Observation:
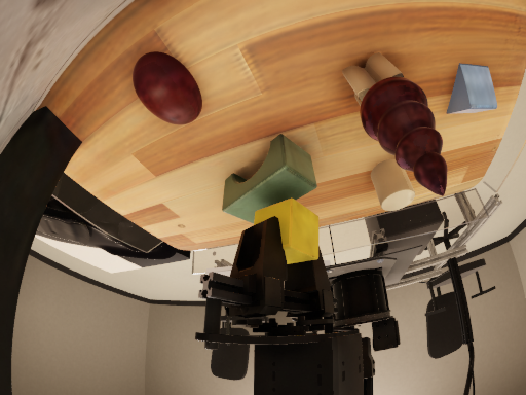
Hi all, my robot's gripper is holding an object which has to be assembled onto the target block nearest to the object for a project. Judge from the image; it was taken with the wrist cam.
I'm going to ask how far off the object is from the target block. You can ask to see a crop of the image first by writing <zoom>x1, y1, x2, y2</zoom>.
<zoom>200, 90, 430, 320</zoom>
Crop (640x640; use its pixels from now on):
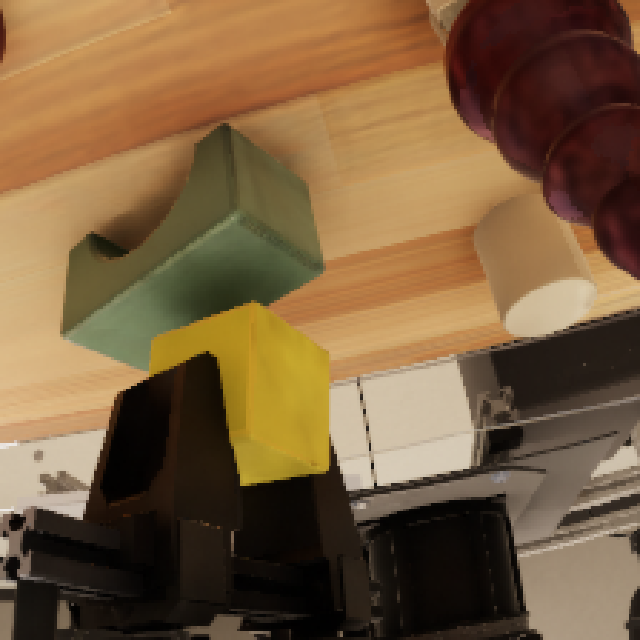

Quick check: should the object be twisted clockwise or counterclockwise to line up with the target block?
counterclockwise

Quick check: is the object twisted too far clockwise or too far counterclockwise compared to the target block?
clockwise

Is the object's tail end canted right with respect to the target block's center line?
no

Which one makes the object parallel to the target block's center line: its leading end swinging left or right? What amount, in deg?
7° left

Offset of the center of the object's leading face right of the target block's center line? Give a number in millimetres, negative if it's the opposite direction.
13

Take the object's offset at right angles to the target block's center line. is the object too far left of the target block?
no
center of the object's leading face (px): [242, 343]
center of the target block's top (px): [184, 309]
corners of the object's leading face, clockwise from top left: [151, 335], [254, 297], [331, 351], [232, 379]
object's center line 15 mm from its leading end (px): [239, 405]
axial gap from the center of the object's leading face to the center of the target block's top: 9 mm
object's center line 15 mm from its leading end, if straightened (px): [247, 403]
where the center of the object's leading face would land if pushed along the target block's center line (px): [239, 311]
